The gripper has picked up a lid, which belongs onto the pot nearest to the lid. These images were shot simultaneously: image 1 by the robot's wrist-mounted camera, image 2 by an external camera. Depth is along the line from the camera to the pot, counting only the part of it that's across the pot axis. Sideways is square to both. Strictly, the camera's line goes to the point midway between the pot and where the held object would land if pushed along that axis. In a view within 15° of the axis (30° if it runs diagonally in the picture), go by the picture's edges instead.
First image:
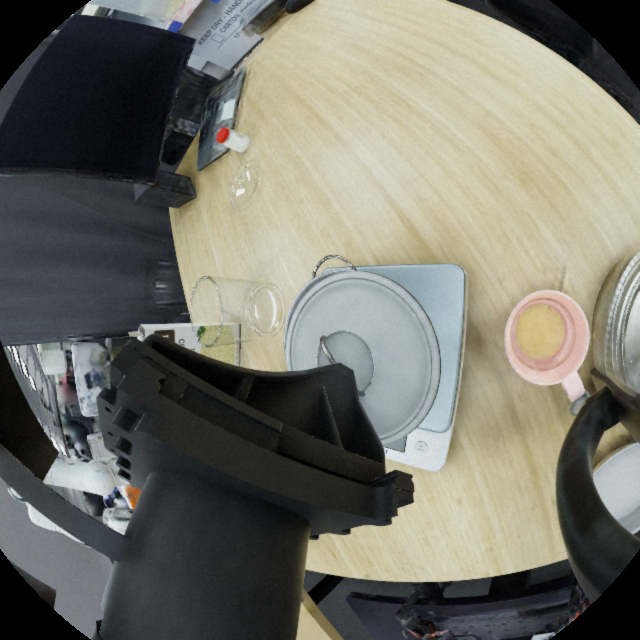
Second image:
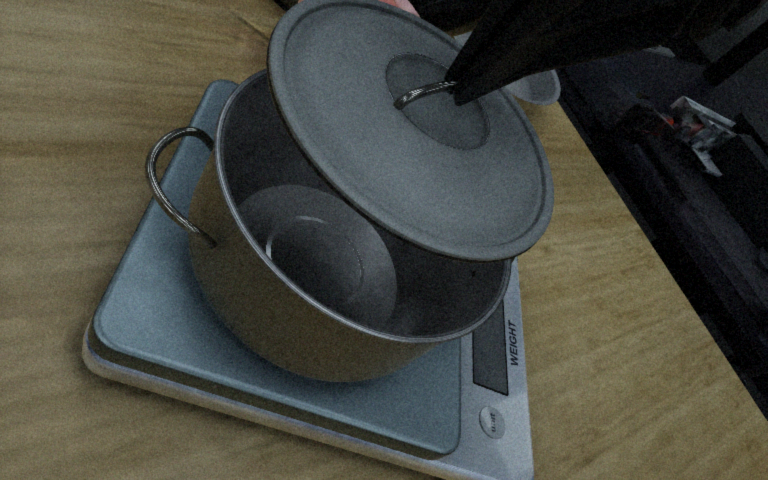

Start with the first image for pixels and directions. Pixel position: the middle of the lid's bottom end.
(352, 362)
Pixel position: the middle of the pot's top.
(338, 347)
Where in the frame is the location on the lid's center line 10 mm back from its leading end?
(344, 364)
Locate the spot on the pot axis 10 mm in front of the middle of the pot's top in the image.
(330, 349)
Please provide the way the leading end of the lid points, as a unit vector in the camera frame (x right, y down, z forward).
[0.63, -0.04, 0.78]
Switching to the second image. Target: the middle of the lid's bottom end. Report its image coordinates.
(421, 121)
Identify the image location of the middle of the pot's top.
(382, 186)
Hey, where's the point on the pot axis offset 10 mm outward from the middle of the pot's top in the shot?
(396, 169)
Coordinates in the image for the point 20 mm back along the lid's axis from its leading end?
(453, 83)
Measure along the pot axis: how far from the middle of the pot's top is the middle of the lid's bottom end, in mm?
16.4 mm
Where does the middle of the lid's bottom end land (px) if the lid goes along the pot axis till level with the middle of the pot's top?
(398, 149)
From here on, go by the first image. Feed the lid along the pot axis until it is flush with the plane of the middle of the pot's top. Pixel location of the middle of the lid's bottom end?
(364, 358)
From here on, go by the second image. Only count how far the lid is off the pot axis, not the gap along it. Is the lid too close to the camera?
No.
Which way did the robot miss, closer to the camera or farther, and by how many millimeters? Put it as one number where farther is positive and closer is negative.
+23.5 mm
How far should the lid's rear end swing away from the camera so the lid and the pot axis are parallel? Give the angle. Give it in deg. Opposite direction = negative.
1
